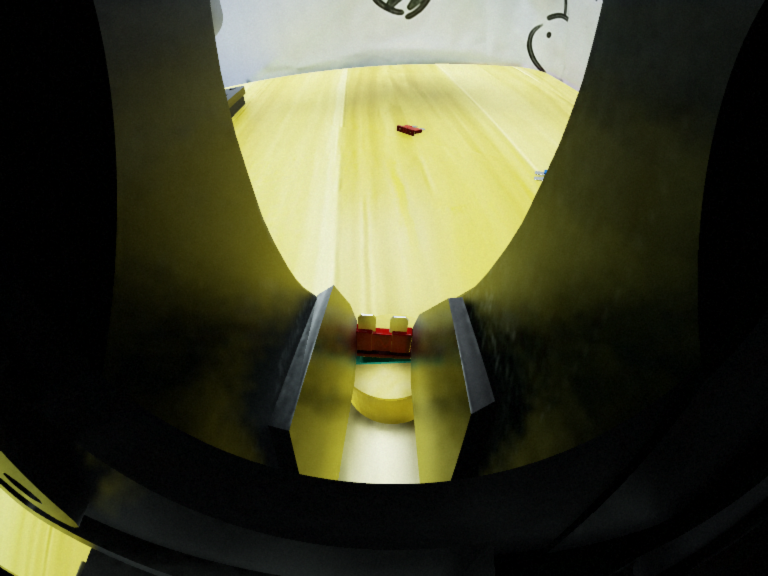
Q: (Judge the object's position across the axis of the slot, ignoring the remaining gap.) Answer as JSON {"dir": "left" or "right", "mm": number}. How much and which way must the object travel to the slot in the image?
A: {"dir": "right", "mm": 3.2}
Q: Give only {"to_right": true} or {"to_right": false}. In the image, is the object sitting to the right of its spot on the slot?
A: {"to_right": false}
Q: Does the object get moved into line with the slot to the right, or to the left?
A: right
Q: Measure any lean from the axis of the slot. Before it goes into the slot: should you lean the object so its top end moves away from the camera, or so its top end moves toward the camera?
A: away
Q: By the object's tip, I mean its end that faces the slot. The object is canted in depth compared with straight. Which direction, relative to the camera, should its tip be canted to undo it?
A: Toward the camera
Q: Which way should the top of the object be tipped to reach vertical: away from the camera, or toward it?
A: away
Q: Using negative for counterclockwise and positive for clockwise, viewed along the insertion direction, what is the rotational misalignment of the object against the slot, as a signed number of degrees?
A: +4°
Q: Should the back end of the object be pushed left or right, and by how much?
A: Left, 5°
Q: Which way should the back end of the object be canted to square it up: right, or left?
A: It should be canted left.
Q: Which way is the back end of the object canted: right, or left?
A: It's canted right.
